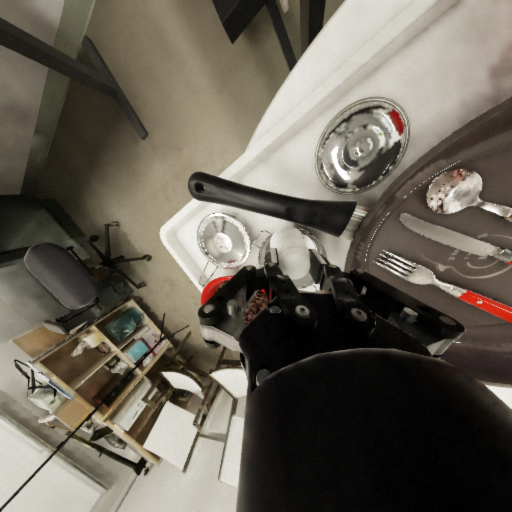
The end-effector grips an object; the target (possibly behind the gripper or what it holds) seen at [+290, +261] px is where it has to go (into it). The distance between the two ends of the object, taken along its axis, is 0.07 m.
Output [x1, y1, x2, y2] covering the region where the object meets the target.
[170, 140, 350, 320]
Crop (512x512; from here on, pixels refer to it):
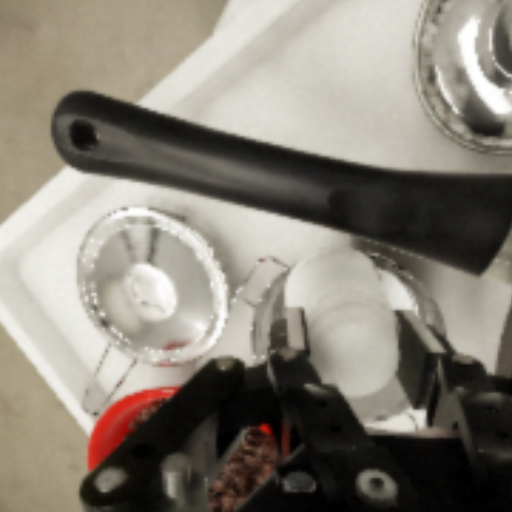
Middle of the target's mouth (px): [341, 346]
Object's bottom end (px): [332, 292]
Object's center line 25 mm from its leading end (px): [339, 313]
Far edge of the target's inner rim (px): [322, 420]
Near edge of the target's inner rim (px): [364, 257]
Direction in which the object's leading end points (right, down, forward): [0.07, -0.43, 0.90]
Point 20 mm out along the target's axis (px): [338, 364]
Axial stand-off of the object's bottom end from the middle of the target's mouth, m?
Hard to tell from this far: about 0.0000 to 0.0100 m. A closer look would help.
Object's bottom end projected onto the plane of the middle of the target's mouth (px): [334, 288]
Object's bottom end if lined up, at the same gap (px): [340, 352]
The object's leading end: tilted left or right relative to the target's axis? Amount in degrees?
13° left
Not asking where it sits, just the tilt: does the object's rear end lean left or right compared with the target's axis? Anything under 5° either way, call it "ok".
Right
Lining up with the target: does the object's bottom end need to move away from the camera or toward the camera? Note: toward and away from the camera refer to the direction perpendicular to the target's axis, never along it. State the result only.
Away
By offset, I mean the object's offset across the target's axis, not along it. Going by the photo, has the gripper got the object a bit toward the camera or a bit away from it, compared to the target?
A bit toward the camera, 30.1 mm.
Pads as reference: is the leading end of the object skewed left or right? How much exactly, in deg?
1° right
